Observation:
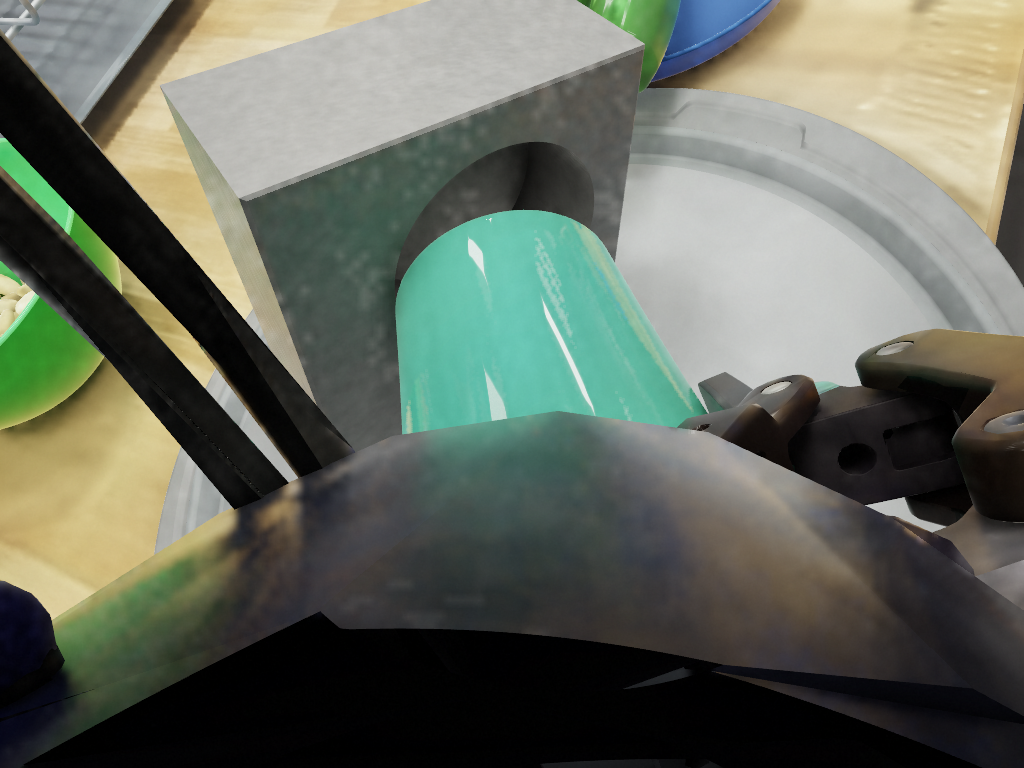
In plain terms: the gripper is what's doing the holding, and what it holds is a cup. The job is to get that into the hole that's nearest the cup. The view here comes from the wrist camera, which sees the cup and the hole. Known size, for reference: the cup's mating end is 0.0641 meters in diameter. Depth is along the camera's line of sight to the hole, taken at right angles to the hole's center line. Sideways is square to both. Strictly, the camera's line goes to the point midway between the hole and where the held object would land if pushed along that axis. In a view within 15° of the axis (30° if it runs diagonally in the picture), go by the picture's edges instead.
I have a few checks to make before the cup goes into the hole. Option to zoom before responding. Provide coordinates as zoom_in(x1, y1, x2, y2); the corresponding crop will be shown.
zoom_in(230, 30, 720, 520)
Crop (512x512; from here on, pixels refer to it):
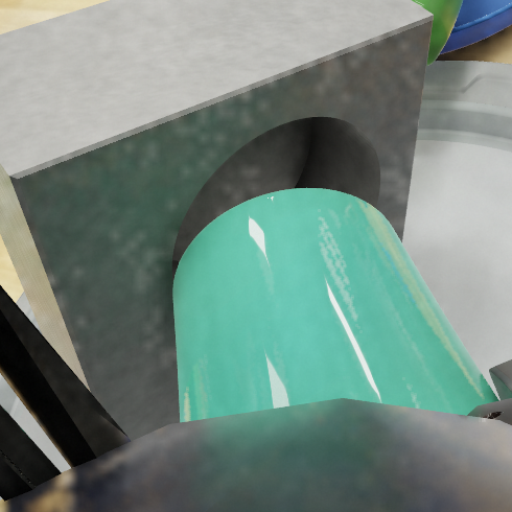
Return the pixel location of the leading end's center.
[285, 267]
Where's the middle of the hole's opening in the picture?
[282, 232]
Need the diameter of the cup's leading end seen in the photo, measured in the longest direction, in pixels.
215 px
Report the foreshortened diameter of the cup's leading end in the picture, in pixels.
144 px
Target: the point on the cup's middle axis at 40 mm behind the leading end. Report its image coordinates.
[323, 394]
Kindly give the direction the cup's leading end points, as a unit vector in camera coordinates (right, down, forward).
[-0.22, -0.80, 0.56]
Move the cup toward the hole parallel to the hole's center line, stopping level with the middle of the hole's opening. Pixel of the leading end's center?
[263, 243]
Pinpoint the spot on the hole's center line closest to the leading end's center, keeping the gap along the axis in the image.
[305, 255]
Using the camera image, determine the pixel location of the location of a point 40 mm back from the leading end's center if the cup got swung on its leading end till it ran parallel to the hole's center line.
[381, 369]
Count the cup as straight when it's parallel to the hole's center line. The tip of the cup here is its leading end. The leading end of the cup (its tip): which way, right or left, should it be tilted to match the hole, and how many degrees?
Left, 20°
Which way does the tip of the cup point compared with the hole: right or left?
Right
